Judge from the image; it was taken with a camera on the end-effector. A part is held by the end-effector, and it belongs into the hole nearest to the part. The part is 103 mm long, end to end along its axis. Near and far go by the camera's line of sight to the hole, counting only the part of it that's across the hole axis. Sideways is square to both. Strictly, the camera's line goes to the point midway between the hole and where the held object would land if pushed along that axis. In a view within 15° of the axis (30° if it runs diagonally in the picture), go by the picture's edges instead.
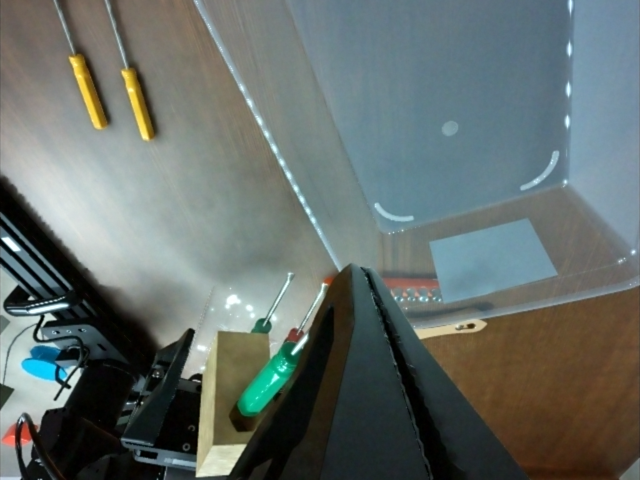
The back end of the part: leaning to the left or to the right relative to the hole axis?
Right
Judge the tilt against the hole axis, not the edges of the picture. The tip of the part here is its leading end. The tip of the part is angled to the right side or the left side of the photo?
It is angled to the left side.
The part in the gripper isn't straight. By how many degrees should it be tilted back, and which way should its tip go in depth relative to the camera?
4°, tip away from the camera
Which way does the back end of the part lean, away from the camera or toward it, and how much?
Away from the camera, 4 degrees.
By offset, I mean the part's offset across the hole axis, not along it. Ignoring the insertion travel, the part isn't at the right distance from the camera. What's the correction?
Bring it closer to the camera.
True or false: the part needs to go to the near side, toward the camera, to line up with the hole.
True
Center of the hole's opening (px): (245, 415)
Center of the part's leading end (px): (247, 406)
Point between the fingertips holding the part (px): (351, 273)
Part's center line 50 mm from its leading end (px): (291, 354)
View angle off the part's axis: 29°
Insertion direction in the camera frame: [-0.36, 0.68, 0.64]
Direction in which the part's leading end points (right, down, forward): [-0.46, 0.67, 0.58]
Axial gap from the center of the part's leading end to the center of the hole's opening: 3.1 mm
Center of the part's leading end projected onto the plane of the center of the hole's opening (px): (246, 409)
